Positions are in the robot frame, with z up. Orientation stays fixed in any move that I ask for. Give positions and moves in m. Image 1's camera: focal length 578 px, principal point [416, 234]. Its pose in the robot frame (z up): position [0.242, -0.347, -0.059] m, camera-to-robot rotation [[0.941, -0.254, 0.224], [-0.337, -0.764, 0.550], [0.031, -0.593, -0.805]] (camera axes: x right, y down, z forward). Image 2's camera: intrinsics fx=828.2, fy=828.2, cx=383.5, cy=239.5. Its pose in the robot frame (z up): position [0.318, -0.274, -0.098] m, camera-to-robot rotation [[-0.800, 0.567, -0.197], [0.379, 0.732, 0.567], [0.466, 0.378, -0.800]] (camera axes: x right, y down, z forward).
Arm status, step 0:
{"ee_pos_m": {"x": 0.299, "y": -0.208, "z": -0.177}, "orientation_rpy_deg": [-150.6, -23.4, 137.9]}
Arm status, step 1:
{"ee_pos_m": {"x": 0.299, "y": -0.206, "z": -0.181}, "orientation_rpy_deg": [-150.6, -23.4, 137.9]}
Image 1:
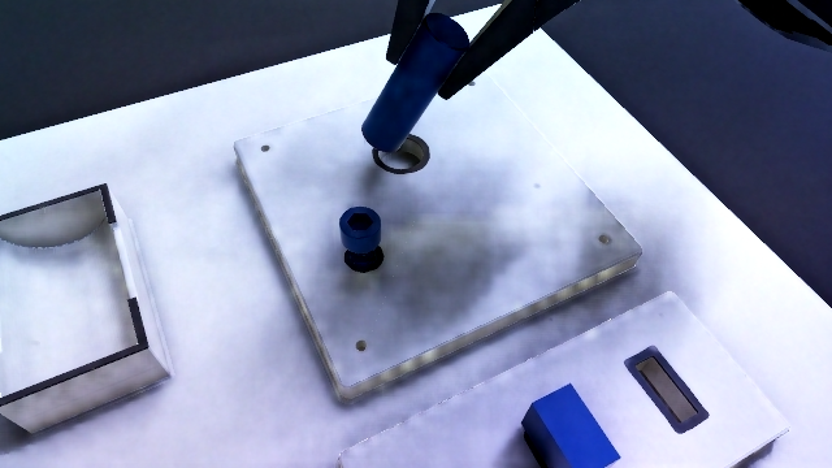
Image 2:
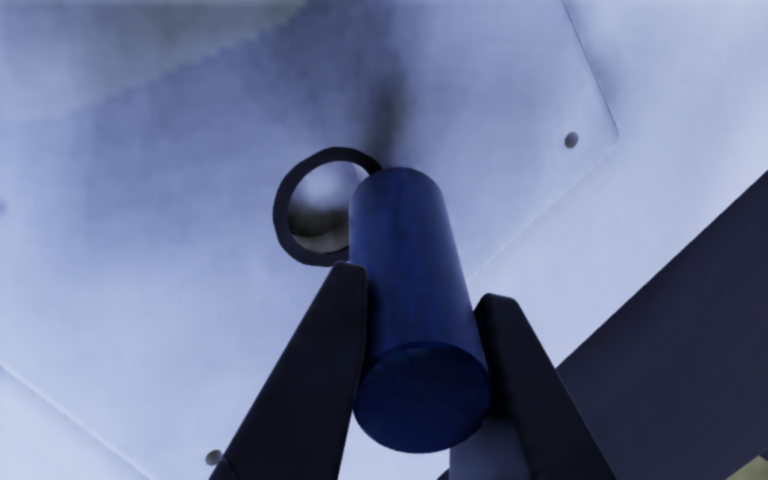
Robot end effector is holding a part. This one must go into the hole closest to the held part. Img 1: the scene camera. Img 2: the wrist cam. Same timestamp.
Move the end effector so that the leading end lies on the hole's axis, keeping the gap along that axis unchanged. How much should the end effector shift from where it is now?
{"x": 0.007, "y": -0.001, "z": 0.000}
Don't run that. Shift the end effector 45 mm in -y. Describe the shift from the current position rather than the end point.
{"x": 0.000, "y": -0.045, "z": 0.000}
